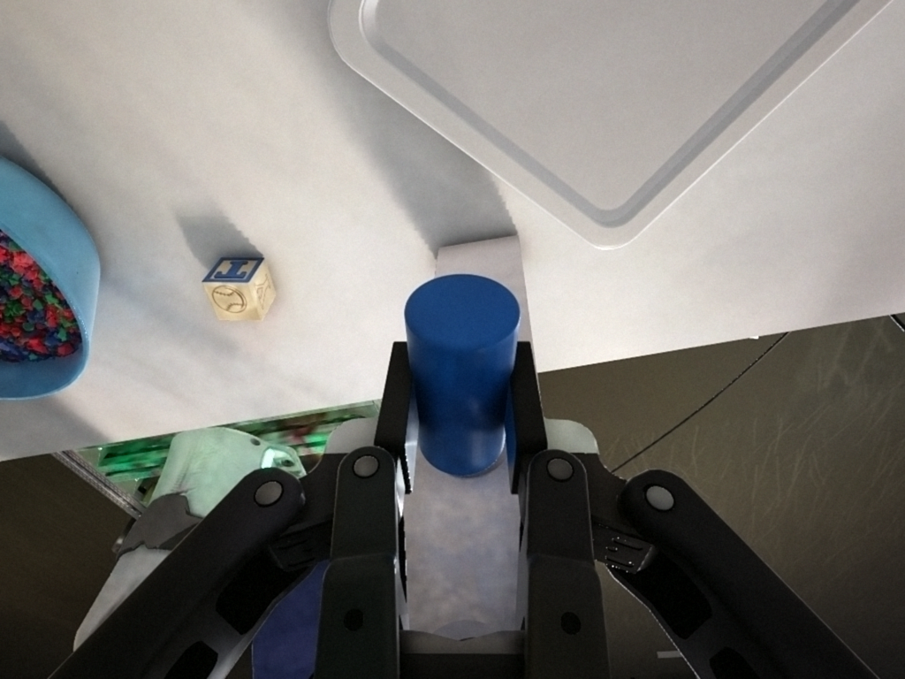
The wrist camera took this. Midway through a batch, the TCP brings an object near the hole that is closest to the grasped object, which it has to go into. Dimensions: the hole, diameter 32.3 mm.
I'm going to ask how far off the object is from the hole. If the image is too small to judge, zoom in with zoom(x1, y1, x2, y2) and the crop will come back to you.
zoom(260, 160, 700, 600)
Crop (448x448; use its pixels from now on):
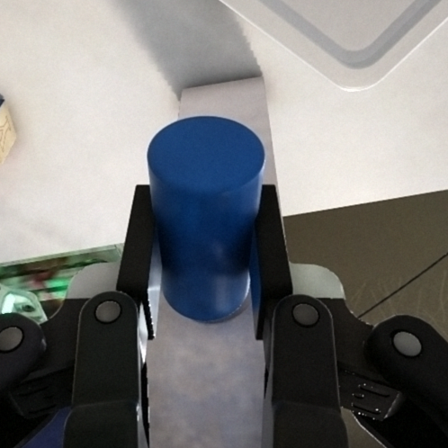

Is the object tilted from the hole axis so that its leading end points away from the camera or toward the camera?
Away

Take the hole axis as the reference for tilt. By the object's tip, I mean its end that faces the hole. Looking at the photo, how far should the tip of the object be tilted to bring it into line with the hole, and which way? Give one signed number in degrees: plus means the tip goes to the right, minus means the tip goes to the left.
10°

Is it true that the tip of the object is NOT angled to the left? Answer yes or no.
no

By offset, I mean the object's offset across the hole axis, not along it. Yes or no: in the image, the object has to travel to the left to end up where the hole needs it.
No

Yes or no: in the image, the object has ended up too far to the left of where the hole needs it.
Yes

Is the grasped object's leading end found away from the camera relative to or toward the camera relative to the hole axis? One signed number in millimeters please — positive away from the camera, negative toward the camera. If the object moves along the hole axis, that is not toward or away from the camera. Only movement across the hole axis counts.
-11.3

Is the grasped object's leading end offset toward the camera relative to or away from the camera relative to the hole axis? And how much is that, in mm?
Toward, 11.3 mm
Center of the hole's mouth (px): (214, 285)
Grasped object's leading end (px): (205, 282)
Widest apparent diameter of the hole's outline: 86 px
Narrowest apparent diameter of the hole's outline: 70 px
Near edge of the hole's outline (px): (225, 321)
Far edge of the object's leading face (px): (195, 248)
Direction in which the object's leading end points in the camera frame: [0.01, 0.72, 0.69]
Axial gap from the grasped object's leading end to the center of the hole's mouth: 17.4 mm
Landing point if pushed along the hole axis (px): (214, 312)
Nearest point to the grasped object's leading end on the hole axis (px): (205, 255)
